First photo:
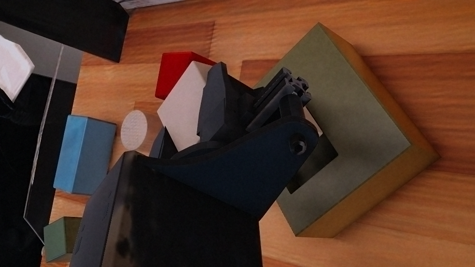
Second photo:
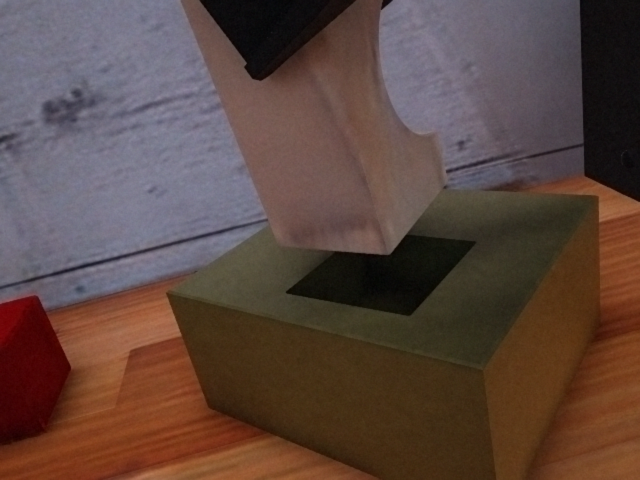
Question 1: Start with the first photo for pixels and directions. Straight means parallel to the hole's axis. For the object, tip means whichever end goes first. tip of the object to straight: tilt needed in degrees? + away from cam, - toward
+6°
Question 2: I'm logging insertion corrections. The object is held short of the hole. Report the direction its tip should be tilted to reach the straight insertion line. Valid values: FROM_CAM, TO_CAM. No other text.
FROM_CAM
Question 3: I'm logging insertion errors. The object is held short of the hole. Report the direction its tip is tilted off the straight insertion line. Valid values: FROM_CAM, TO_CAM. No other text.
TO_CAM
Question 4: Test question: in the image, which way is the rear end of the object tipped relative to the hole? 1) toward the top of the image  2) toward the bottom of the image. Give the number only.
2
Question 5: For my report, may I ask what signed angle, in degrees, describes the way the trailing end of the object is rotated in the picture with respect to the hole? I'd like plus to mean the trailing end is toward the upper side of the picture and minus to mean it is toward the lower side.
-6°
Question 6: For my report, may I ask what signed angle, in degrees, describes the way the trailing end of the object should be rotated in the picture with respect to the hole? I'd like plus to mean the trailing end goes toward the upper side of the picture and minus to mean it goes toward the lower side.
+6°
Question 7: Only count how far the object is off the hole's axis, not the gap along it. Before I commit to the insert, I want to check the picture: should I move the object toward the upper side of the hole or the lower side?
Move it toward the lower side in the picture.
